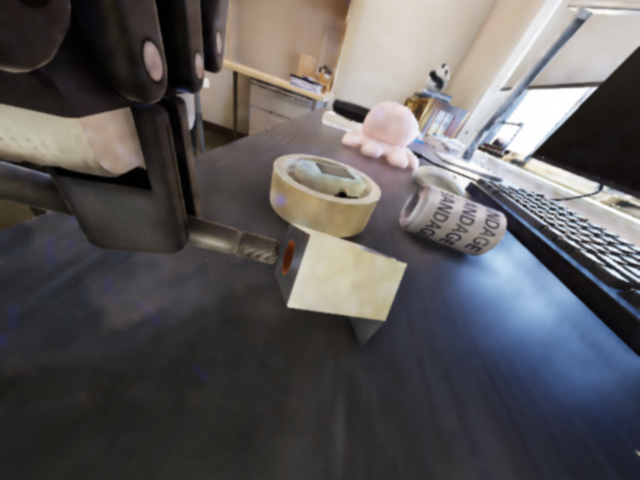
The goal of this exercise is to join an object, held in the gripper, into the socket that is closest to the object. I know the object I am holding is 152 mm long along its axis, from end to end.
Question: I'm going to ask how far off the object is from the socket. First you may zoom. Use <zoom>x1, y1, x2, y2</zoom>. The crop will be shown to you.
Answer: <zoom>170, 160, 330, 320</zoom>
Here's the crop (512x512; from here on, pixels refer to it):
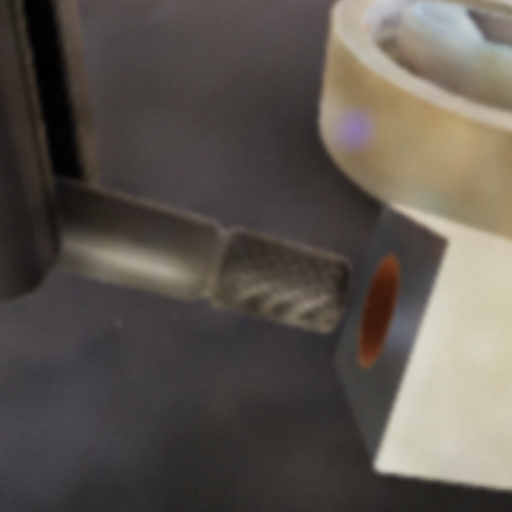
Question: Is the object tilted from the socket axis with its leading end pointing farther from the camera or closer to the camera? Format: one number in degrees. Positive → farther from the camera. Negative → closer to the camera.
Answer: -0.5
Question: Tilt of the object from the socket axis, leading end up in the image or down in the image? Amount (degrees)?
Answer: down, 0.8°
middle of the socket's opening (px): (377, 309)
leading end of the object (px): (341, 296)
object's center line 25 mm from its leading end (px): (108, 235)
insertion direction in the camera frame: [0.88, 0.27, 0.39]
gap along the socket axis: 4.6 mm
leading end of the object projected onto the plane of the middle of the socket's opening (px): (378, 305)
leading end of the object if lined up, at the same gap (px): (340, 300)
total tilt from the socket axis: 1.0°
